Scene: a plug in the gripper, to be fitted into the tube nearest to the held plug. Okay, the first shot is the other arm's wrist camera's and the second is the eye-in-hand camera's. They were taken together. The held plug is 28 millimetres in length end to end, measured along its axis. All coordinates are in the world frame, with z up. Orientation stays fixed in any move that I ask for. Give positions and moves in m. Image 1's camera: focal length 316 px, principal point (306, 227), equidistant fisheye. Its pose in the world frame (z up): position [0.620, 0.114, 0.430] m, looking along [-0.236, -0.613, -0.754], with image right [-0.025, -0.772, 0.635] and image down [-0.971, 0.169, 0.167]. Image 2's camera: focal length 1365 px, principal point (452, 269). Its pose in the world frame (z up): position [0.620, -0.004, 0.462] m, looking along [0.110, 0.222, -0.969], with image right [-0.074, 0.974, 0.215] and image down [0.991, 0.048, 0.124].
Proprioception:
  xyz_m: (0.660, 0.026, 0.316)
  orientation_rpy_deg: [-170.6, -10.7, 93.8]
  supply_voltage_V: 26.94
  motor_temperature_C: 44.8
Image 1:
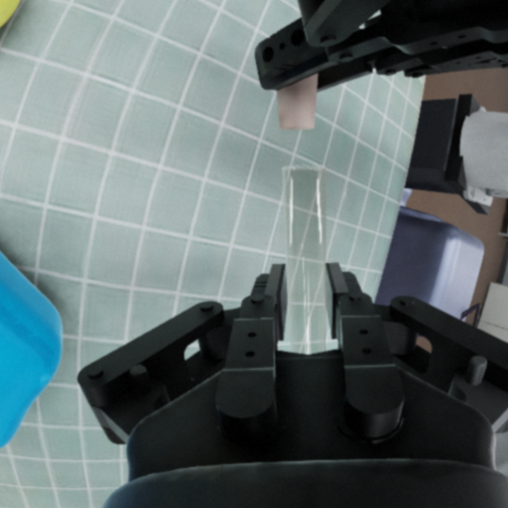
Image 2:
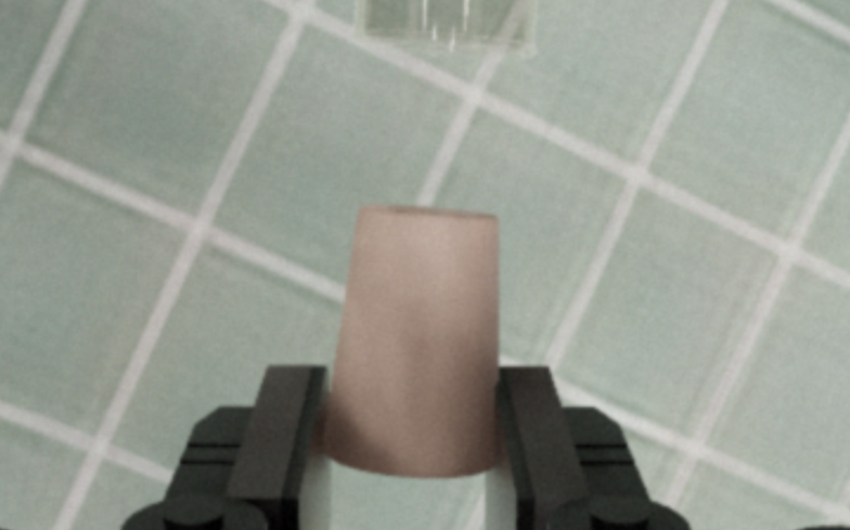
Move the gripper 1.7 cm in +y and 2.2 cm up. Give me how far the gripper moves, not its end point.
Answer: (0.000, 0.017, 0.022)
